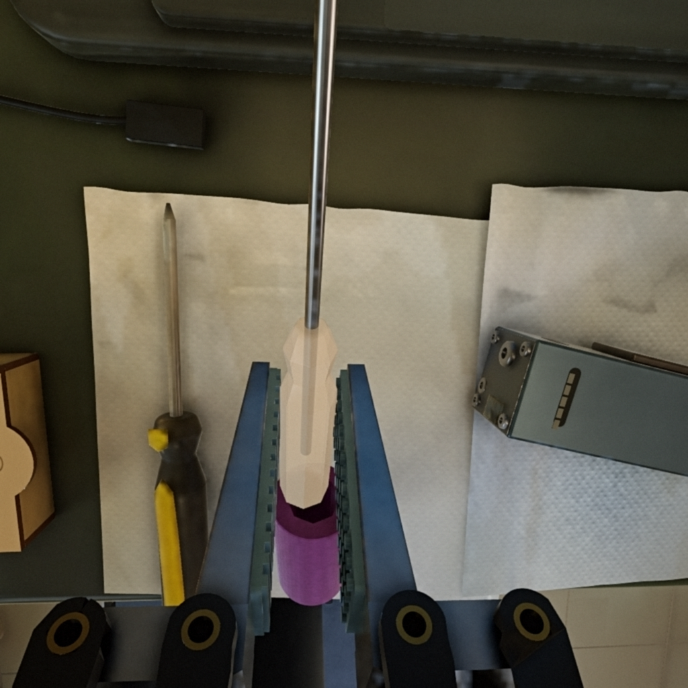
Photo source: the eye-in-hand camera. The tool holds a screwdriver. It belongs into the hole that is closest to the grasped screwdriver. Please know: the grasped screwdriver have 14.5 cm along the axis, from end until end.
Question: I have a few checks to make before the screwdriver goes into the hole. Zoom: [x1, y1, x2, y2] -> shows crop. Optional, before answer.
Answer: [220, 410, 420, 610]
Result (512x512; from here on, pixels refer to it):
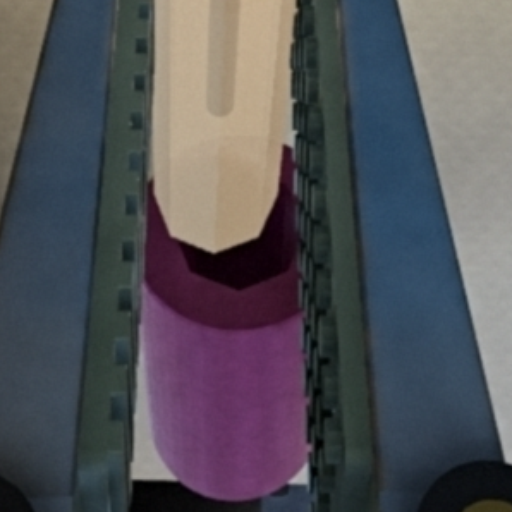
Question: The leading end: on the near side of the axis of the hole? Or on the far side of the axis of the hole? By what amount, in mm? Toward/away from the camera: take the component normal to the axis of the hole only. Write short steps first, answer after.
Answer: Leading end at (215, 202), hole at (239, 227)
Gap along the axis ≈ 7.4 mm
Pushed straight in, it lands at (215, 230)
Its miss has a component of 2.8 px to the near side
Scale that way ≈ 6.75 px/mm
Offset = 2.8 / 6.75 = 0.4 mm
So: near side, 0.4 mm
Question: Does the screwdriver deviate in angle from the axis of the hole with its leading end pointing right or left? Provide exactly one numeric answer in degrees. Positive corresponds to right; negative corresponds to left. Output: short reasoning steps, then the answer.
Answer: Leading end at (215, 202)
30 mm back along its center line: (222, 67)
If it were straight, that would be at (214, 66)
The difference has a component of 7.9 px right
At about 8.7 px/mm, that's 7.9 / 8.7 = 0.9 mm
Its rear end leans asin(0.9 / 30) = 2° that way, so its leading end points left
So: -2
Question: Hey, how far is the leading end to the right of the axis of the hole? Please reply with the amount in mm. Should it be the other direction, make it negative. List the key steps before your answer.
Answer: Leading end at (215, 202), hole at (239, 227)
Gap along the axis ≈ 7.4 mm
Pushed straight in, it lands at (215, 230)
Its miss has a component of 23.9 px left
Scale that way ≈ 7.38 px/mm
Offset = 23.9 / 7.38 = 3.2 mm
So: -3.2
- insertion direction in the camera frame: [-0.05, 0.72, 0.69]
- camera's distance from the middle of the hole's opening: 18.2 cm
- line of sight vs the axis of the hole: 29 degrees
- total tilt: 2 degrees
